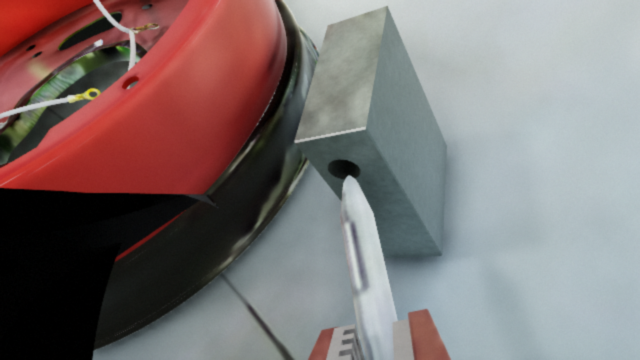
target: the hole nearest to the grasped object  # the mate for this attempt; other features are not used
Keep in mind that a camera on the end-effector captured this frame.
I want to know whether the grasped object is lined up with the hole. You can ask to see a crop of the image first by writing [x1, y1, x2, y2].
[270, 140, 400, 270]
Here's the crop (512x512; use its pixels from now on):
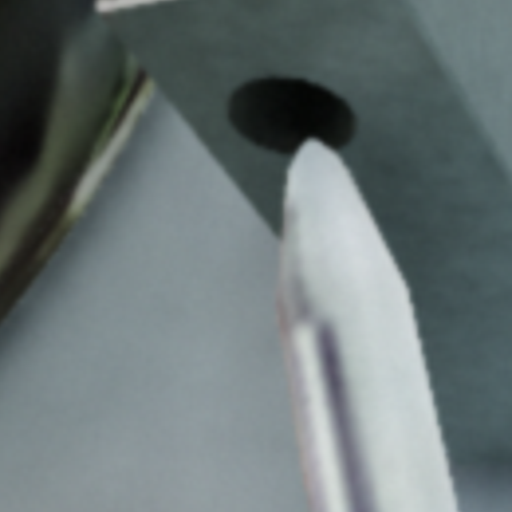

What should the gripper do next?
Swing the grasped object's tail end 16 degrees left and 10 degrees away from the camera, pivoting on its leading end. Shift the grasped object 2 mm left. Then push it straight in.
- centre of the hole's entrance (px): [291, 117]
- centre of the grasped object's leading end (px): [311, 144]
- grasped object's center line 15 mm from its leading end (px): [345, 323]
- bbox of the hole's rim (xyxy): [226, 77, 356, 155]
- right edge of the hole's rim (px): [357, 130]
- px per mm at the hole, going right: 14.8
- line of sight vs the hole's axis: 55 degrees
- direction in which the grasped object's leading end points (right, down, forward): [-0.10, -0.73, 0.67]
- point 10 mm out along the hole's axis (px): [266, 241]
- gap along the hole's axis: 2 mm
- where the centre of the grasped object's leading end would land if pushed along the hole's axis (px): [315, 119]
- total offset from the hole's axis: 2 mm
